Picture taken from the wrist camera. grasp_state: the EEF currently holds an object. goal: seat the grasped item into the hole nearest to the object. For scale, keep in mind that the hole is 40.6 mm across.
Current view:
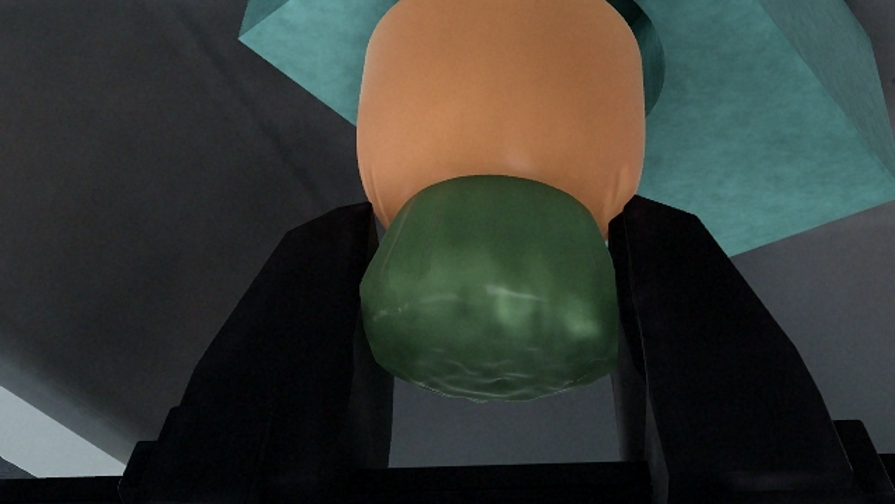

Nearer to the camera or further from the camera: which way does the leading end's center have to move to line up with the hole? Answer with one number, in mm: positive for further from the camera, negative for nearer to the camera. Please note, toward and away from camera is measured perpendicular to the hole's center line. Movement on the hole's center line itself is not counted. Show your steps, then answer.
Leading end at [503, 69], hole at [523, 75]
Gap along the axis ≈ 4.7 mm
Pushed straight in, it lands at [505, 44]
Its miss has a component of 29.7 px nearer to the camera
Scale that way ≈ 5.12 px/mm
Offset = 29.7 / 5.12 = 5.8 mm
Answer: 5.8
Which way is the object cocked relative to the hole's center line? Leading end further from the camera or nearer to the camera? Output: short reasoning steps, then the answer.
If it were straight, the object would be seen about 45° from end-on
It's seen about 49° from end-on
Its rear end leans 49 - 45 = 4° further from the camera, so its leading end points nearer to the camera
Answer: nearer
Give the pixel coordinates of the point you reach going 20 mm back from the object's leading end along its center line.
[497, 191]
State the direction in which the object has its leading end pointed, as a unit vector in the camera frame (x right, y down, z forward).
[0.07, -0.87, 0.49]
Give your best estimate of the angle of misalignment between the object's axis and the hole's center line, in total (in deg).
4
